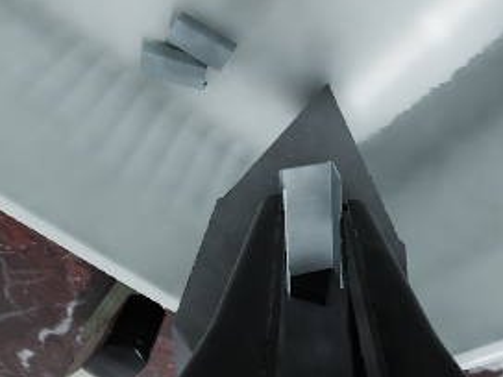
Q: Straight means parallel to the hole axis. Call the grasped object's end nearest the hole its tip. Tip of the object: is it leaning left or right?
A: Right.
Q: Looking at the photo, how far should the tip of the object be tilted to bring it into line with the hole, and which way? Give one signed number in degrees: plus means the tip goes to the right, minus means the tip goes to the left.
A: -10°
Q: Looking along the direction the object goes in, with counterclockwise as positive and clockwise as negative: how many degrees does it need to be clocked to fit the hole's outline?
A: -22°
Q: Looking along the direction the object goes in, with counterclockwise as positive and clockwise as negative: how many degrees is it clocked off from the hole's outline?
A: 22°
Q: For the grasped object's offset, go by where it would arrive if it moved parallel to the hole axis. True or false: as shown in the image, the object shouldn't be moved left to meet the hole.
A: False
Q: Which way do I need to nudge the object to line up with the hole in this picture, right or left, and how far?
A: Left, 3 mm
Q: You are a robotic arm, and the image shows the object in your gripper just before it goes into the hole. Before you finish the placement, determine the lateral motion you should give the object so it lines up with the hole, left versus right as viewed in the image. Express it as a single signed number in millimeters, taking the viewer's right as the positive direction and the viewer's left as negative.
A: -3 mm
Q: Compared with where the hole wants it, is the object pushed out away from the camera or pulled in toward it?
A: Pulled in
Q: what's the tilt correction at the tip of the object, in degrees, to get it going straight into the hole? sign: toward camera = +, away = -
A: -13°
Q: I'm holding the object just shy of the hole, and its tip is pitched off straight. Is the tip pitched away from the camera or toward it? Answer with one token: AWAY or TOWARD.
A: TOWARD
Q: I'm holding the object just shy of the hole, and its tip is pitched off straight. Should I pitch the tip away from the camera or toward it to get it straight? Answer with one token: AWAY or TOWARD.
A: AWAY
